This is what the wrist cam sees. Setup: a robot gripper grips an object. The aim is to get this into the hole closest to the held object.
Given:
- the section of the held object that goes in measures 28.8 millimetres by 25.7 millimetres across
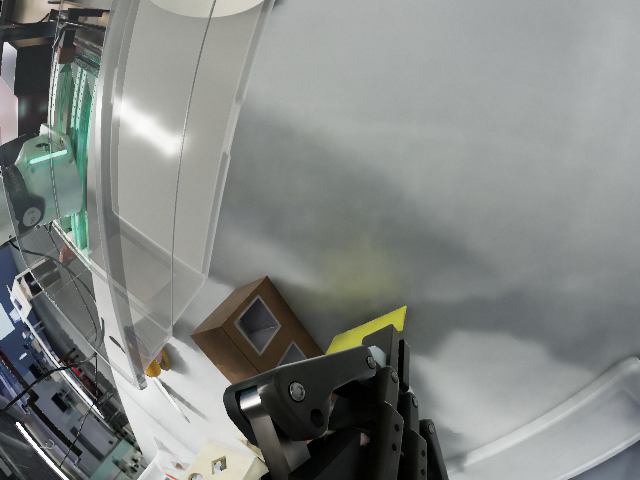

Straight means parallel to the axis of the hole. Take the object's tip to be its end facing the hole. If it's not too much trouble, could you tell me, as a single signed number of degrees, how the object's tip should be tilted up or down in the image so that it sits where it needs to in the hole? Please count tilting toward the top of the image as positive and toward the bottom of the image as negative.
+6°
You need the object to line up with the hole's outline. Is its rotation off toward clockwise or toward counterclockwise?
It's off toward clockwise.
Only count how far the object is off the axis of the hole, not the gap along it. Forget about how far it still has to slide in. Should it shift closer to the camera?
Yes
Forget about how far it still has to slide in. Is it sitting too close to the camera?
No
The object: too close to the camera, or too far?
Too far
